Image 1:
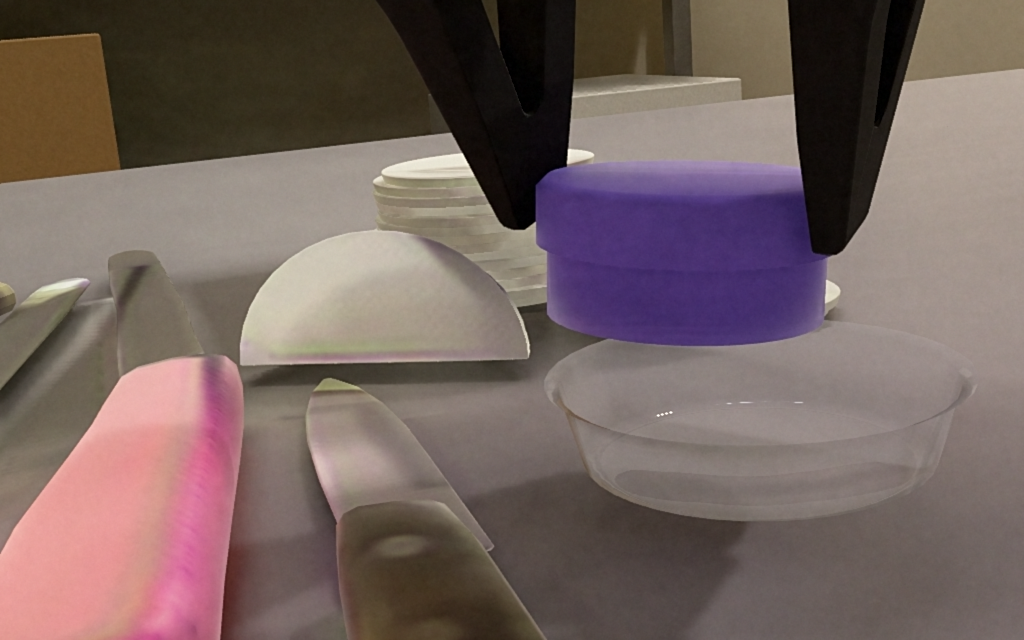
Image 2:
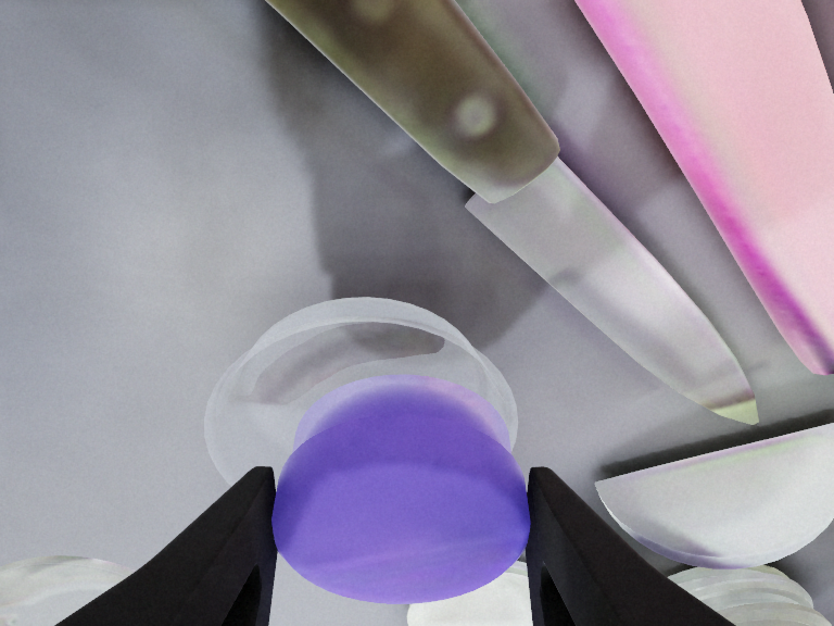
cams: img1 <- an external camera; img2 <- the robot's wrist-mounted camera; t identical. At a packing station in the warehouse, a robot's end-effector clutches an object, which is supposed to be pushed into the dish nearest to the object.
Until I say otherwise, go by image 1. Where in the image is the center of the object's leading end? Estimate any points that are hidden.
[683, 311]
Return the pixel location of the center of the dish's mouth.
[754, 373]
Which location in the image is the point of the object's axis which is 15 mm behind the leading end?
[686, 203]
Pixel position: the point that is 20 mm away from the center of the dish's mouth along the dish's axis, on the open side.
[750, 235]
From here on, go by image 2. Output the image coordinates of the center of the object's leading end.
[402, 449]
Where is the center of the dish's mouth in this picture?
[363, 436]
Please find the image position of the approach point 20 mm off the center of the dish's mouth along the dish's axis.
[363, 524]
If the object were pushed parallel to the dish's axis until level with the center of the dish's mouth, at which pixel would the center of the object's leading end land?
[399, 404]
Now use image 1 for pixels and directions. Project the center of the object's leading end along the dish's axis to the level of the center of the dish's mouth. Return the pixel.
[686, 386]
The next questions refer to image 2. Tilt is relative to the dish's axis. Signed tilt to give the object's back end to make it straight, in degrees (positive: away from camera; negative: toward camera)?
-2°
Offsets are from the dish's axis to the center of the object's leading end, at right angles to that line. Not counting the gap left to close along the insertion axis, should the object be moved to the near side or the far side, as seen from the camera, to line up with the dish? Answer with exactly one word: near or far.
far
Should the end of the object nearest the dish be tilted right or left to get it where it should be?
left
